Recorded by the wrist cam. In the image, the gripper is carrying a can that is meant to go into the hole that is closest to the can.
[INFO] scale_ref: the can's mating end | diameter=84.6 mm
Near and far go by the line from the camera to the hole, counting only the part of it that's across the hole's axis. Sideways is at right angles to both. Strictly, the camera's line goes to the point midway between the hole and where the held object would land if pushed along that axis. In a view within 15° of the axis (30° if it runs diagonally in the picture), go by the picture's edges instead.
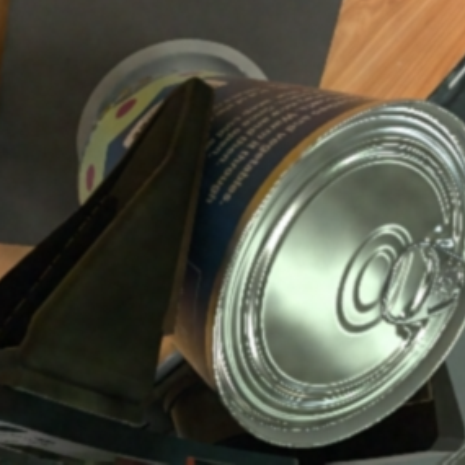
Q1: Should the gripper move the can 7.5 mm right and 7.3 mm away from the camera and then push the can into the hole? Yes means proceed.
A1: No. Tilt the can's back end 15 degrees left and 7 degrees away from the camera, pivoting on its leading end. Then make that move, and guide it straight in.
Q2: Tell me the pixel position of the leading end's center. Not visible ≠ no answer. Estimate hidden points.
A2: (181, 175)
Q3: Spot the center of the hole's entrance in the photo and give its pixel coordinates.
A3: (183, 142)
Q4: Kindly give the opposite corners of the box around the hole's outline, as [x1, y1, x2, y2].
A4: [90, 52, 269, 220]
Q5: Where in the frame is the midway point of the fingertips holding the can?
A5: (283, 190)
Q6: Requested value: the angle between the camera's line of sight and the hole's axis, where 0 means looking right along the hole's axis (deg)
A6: 29
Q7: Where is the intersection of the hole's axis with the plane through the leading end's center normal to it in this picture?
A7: (205, 180)
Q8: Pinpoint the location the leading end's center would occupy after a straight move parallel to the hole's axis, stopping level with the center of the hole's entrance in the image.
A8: (162, 137)
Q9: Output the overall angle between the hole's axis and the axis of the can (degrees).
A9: 16
